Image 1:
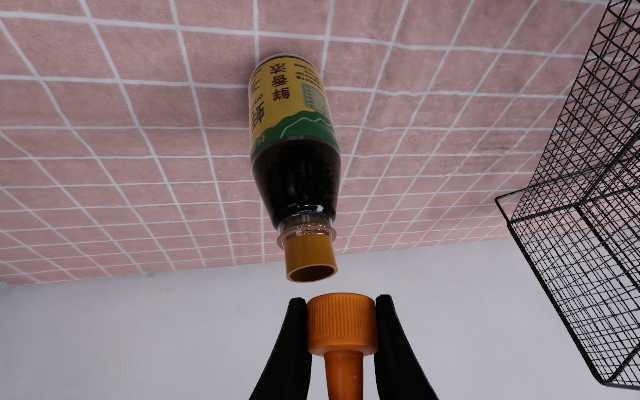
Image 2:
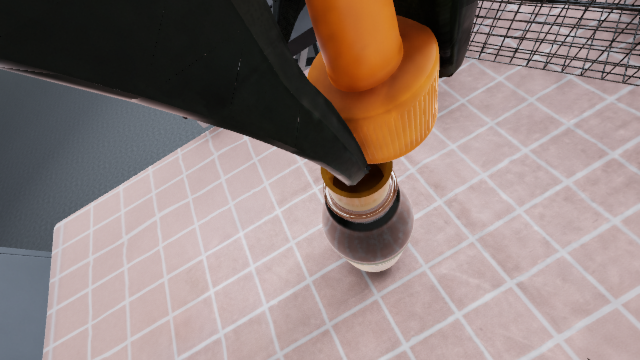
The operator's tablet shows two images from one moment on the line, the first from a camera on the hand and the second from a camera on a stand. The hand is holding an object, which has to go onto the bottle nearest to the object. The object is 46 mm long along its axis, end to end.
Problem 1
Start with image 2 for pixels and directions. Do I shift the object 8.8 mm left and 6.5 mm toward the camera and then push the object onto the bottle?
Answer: Not yet. Tilt the object's tail end 10° right, pivoting on its leading end. Then make that move, and push it straight on.
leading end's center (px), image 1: (340, 304)
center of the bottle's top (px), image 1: (312, 273)
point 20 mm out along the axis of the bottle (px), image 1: (318, 317)
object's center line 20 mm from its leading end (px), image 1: (342, 353)
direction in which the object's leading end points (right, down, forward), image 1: [0.00, -0.79, 0.61]
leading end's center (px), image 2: (378, 116)
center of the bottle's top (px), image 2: (355, 164)
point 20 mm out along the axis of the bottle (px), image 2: (348, 130)
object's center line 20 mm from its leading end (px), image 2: (362, 62)
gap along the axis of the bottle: 16.1 mm
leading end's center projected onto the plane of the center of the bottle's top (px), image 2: (378, 145)
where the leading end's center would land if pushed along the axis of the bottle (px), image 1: (334, 270)
